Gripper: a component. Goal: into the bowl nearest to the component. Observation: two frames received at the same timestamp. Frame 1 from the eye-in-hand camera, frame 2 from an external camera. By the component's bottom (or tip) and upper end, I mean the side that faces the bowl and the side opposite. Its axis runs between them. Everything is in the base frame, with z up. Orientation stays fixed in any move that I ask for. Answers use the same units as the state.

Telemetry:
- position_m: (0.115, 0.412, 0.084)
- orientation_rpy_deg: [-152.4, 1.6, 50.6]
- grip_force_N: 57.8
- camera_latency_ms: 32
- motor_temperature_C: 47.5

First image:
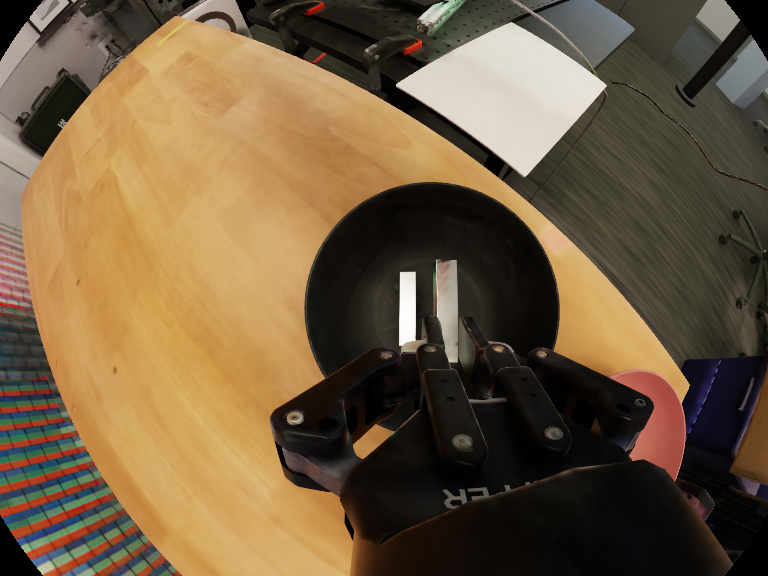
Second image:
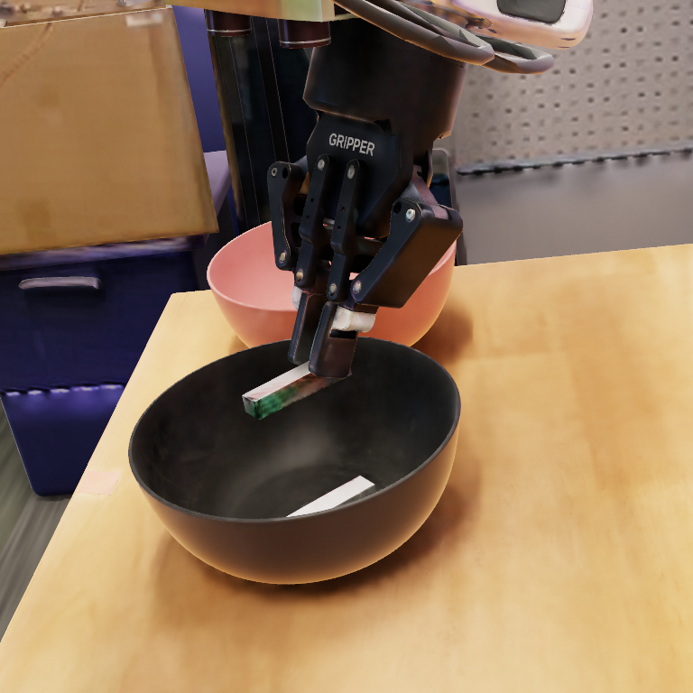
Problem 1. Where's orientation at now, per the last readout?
[-152.4, 1.6, 50.6]
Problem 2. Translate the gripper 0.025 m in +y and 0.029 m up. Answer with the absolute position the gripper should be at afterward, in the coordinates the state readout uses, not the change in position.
(0.115, 0.437, 0.113)
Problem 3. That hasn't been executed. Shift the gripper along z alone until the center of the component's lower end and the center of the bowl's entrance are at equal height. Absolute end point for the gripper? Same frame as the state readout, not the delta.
(0.115, 0.412, 0.075)
